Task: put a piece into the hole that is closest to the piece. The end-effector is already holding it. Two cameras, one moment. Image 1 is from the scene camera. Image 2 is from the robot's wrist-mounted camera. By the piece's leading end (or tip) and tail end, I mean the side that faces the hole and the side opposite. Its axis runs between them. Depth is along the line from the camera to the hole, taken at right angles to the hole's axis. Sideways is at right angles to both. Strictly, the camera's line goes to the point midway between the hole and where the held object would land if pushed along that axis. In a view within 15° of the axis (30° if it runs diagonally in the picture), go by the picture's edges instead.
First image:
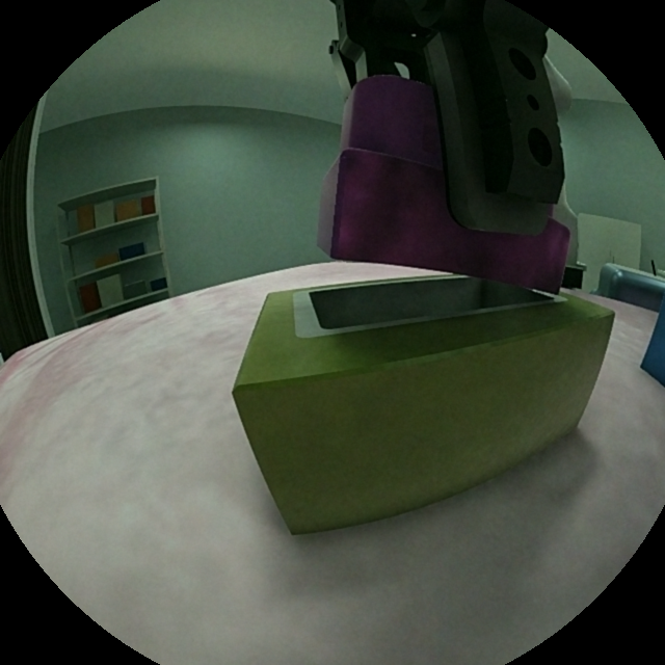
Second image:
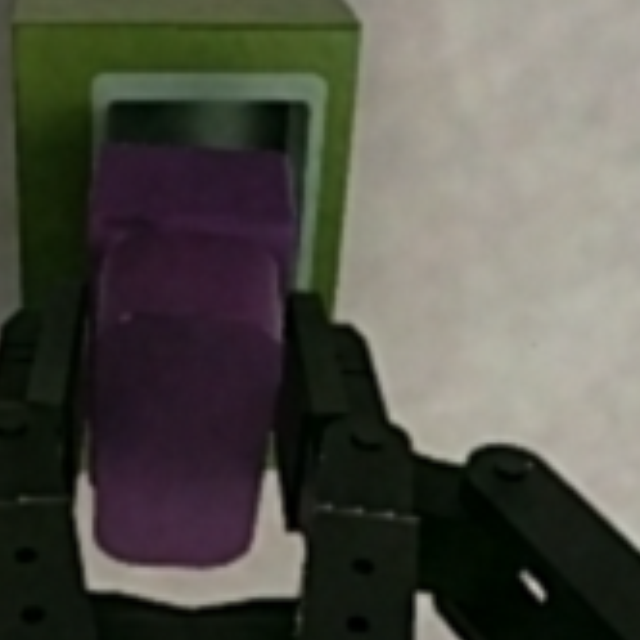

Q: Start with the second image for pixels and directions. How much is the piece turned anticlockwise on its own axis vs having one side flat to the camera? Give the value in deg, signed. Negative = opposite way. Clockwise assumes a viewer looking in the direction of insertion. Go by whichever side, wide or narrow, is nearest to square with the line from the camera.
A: -3
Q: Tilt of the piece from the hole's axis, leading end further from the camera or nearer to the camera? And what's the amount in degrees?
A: 9° nearer
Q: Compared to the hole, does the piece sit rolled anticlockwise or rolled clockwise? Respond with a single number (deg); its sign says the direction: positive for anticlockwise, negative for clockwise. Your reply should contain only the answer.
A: -1
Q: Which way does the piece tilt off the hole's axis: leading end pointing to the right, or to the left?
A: Right
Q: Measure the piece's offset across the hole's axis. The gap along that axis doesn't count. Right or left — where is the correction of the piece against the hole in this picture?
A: Right
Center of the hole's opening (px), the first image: (436, 292)
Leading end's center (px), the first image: (446, 265)
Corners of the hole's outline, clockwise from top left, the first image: (307, 291), (484, 276), (557, 298), (321, 330)
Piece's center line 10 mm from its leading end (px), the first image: (452, 226)
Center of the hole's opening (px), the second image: (202, 272)
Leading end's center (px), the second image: (182, 297)
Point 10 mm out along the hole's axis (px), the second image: (206, 300)
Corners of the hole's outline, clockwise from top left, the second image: (106, 98), (311, 99), (283, 419), (105, 421)
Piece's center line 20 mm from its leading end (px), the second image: (181, 377)
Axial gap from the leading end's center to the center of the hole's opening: 7.7 mm
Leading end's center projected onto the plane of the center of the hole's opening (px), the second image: (180, 275)
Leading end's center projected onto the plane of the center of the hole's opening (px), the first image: (446, 295)
